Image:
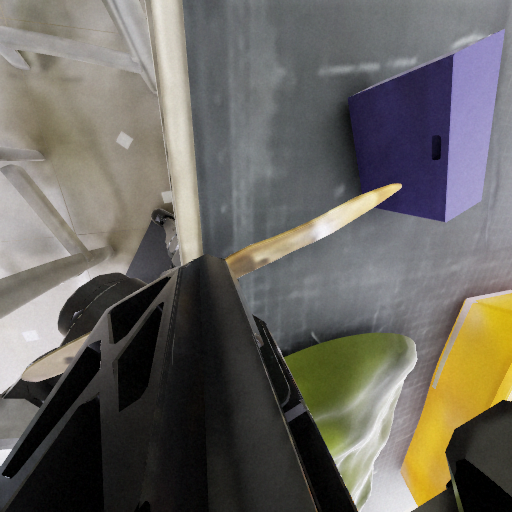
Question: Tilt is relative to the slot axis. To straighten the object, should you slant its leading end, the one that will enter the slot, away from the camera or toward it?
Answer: away

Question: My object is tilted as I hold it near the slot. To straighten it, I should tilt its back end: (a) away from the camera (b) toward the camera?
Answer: b

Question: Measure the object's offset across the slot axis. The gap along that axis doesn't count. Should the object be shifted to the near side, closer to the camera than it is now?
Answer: No

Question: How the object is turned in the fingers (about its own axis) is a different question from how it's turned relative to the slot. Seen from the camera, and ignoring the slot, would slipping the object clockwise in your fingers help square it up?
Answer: No

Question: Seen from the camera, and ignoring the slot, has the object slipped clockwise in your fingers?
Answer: Yes

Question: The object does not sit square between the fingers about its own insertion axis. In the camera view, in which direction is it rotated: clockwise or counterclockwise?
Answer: Clockwise

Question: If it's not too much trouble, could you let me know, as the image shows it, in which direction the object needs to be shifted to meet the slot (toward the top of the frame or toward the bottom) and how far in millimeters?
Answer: Toward the top of the frame, 6.0 mm

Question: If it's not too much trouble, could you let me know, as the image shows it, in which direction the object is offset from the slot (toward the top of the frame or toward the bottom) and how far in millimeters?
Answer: Toward the bottom of the frame, 6.0 mm

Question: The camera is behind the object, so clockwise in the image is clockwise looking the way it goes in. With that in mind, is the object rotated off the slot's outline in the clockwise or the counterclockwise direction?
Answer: It's rotated off in the clockwise direction.
